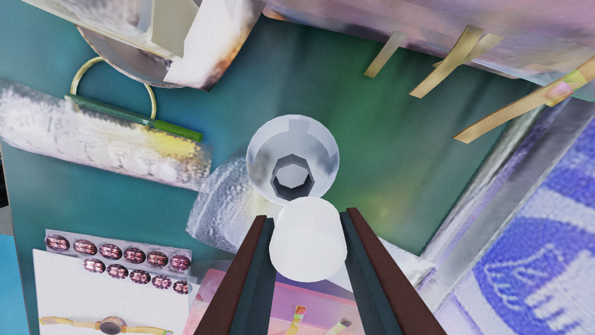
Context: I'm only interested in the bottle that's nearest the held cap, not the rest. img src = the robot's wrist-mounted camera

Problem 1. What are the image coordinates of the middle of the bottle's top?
(292, 182)

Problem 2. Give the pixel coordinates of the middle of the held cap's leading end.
(308, 222)

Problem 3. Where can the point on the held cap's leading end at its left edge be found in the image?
(277, 225)

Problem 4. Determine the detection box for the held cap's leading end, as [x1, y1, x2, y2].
[277, 196, 340, 245]

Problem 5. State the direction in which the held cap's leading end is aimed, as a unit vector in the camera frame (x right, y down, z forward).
[0.02, -0.41, 0.91]

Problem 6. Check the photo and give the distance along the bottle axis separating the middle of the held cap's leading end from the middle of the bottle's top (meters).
0.0188 m

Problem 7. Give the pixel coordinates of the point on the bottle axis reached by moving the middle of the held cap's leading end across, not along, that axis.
(294, 199)

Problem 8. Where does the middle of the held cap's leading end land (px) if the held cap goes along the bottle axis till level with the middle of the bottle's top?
(304, 201)

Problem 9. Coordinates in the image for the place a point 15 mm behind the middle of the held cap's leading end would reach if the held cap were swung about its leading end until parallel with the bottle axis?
(313, 248)

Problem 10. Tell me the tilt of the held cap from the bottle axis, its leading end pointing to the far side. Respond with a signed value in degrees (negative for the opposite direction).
-5

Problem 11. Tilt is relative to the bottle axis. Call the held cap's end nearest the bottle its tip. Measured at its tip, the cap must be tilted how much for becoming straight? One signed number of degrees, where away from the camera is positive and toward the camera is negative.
+5°

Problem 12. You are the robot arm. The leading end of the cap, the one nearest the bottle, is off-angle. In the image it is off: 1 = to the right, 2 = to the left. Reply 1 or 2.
1

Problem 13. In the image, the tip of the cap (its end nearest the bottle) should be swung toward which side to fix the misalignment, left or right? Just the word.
left

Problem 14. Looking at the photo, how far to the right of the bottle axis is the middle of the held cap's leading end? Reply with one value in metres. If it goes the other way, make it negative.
0.0045

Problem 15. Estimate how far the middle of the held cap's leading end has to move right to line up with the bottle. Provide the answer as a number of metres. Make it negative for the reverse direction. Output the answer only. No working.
-0.0045

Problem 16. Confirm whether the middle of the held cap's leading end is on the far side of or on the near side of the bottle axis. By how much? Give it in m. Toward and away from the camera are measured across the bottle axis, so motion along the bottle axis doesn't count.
Far side, 0.0126 m

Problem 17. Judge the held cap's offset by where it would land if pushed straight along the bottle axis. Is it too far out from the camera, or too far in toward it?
Too far out from the camera, 12.6 mm.
